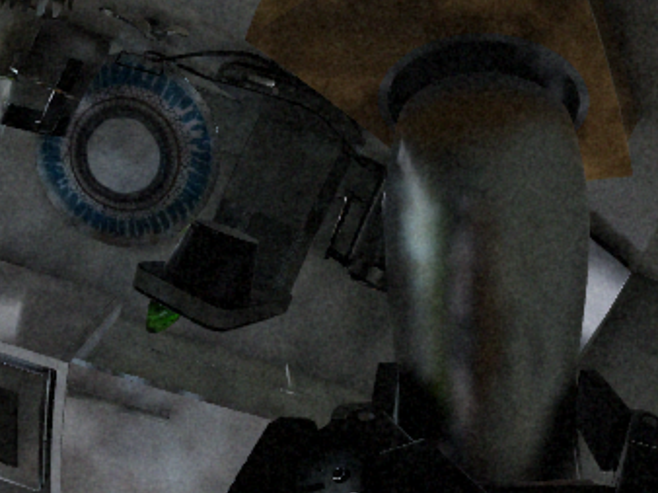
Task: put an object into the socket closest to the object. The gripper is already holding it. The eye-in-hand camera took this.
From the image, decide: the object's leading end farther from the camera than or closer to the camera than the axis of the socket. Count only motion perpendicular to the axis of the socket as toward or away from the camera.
farther

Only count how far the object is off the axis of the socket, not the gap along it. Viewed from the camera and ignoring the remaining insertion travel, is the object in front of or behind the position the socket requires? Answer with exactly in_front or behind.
behind

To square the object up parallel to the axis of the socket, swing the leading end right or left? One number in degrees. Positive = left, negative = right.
0

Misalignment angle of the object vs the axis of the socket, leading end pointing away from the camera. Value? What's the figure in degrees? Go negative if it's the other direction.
0
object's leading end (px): (484, 125)
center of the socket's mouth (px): (483, 107)
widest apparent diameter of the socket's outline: 192 px
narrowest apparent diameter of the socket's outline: 115 px
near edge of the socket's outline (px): (480, 40)
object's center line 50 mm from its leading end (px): (486, 218)
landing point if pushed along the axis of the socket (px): (484, 116)
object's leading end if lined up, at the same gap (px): (483, 116)
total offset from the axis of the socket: 7 mm
